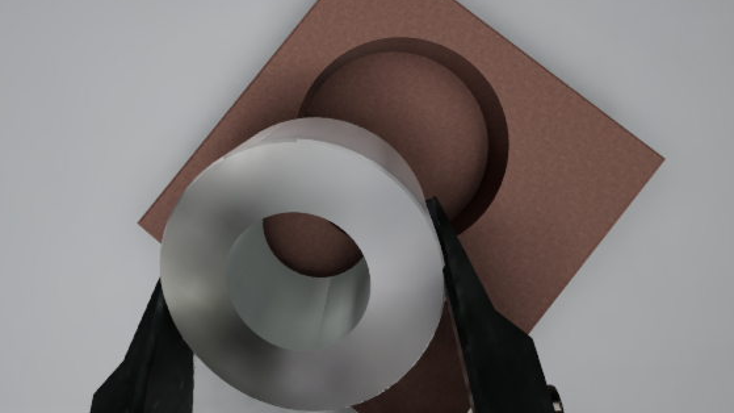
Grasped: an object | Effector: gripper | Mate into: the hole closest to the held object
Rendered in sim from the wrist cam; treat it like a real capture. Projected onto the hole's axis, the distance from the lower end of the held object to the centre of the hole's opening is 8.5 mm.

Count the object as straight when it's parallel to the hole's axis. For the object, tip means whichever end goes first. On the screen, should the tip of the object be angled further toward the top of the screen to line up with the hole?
No
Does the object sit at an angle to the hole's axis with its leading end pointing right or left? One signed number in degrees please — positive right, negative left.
4.3
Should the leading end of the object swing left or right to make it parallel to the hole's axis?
Left
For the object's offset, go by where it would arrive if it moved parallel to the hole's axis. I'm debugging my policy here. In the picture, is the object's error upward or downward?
Downward
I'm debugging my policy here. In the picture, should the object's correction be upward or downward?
Upward
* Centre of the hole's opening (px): (400, 142)
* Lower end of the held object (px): (316, 225)
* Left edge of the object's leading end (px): (211, 222)
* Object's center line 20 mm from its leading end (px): (305, 256)
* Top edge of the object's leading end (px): (313, 116)
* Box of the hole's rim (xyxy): [294, 37, 508, 249]
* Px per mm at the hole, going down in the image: 3.3
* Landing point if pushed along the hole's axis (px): (318, 221)
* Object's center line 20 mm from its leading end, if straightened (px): (311, 238)
